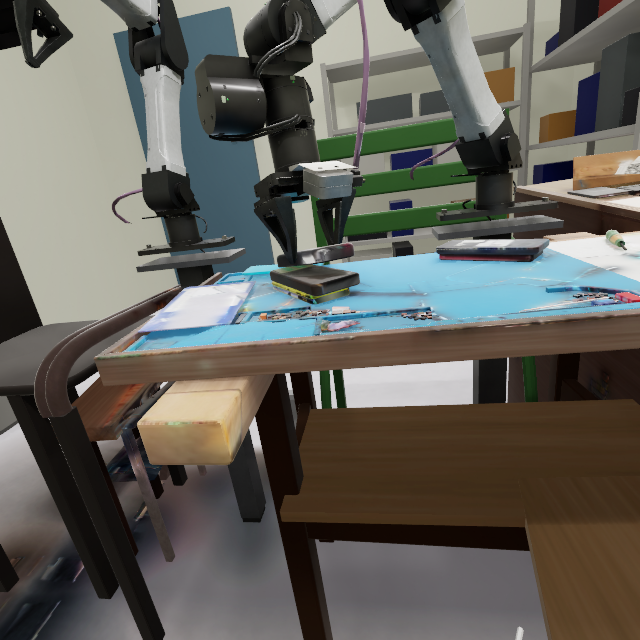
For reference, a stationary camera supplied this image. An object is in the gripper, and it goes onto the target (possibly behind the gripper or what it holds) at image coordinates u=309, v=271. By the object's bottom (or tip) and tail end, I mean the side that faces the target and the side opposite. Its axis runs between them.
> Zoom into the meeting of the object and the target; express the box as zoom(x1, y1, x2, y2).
zoom(230, 160, 390, 320)
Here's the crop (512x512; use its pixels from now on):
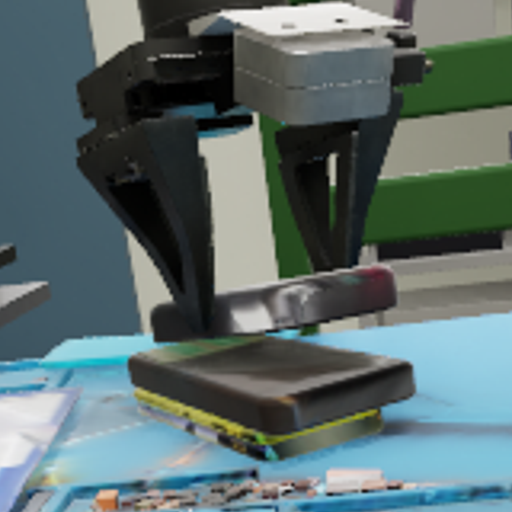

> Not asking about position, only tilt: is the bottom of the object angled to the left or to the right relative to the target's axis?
Right

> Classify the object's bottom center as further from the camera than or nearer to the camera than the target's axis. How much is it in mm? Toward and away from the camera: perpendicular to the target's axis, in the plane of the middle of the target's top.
Unclear from this view: somewhere between 18.0 mm nearer and 8.0 mm further. I'd look again from closer, or from another side.

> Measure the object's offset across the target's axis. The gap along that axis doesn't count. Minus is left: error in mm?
6.5 mm

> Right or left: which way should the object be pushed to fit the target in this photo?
It should be pushed to the left.

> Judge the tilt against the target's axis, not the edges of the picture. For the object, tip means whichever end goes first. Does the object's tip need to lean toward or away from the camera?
It needs to lean away from the camera.
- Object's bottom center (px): x=268, y=326
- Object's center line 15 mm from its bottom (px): x=261, y=289
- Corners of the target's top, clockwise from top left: x=120, y=354, x=244, y=324, x=415, y=359, x=271, y=399
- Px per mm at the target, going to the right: 2.5
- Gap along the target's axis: 10.7 mm
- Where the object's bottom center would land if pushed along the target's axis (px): x=271, y=352
